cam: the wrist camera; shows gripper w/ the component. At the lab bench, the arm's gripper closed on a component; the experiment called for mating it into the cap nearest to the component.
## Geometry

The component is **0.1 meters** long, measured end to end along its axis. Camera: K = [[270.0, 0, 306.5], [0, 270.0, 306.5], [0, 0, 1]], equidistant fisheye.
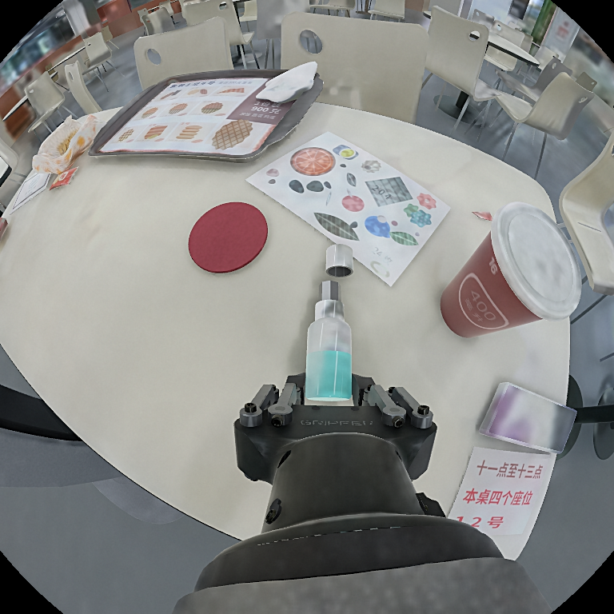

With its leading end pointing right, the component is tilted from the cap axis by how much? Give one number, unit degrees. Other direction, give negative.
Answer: -1.1
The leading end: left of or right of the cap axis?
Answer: left
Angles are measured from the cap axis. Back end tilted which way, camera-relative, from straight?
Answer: Toward the camera.
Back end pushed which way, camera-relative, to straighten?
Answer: Away from the camera.
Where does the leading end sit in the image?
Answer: (329, 285)
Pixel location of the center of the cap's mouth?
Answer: (339, 271)
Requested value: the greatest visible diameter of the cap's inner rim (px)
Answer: 23 px
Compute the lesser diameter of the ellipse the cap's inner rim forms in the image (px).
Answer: 10 px
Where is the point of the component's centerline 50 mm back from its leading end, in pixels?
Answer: (329, 339)
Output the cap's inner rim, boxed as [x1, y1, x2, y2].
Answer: [327, 266, 351, 276]
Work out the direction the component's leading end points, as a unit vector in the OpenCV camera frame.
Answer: [0.04, -0.91, 0.41]
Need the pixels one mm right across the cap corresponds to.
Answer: 1.1
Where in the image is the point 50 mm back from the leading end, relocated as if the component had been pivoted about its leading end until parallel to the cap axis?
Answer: (328, 340)
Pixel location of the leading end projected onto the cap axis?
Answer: (339, 284)
